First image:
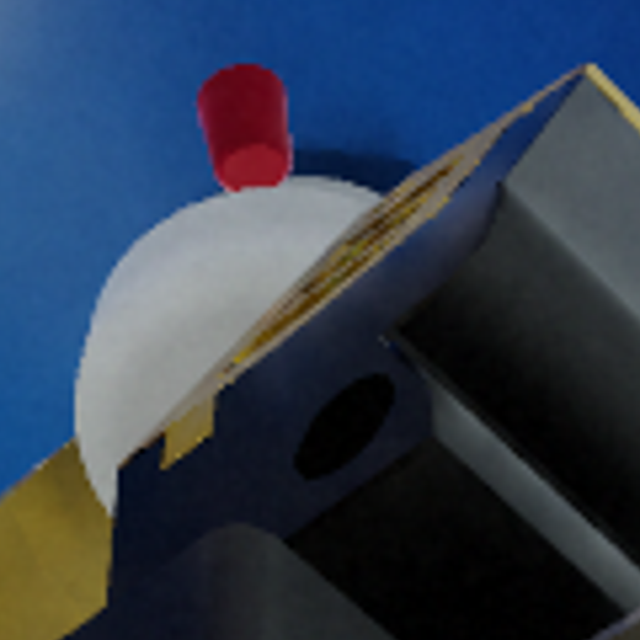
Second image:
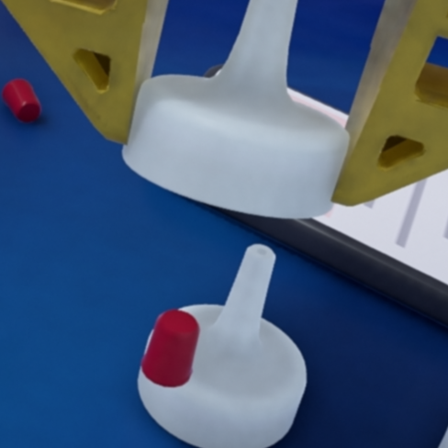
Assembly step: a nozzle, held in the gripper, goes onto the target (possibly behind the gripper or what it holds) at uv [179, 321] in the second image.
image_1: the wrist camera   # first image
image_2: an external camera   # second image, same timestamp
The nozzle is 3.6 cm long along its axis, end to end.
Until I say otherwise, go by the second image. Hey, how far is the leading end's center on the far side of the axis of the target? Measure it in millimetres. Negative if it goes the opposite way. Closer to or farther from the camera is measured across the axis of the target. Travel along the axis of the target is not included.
1
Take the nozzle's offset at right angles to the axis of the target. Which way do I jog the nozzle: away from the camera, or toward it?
toward
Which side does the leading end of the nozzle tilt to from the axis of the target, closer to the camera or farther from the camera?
closer
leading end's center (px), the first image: (290, 361)
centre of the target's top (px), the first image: (254, 171)
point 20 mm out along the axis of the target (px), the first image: (281, 321)
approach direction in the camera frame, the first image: [-0.06, -0.67, 0.74]
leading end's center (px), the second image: (227, 178)
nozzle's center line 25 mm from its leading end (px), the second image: (270, 12)
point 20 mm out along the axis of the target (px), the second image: (208, 218)
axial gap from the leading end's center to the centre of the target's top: 27 mm
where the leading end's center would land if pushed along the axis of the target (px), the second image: (188, 317)
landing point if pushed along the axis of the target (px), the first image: (252, 154)
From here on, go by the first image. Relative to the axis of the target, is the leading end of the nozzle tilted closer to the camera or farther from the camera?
farther
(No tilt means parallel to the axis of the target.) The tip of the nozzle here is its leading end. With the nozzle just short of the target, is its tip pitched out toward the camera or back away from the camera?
Back away from the camera
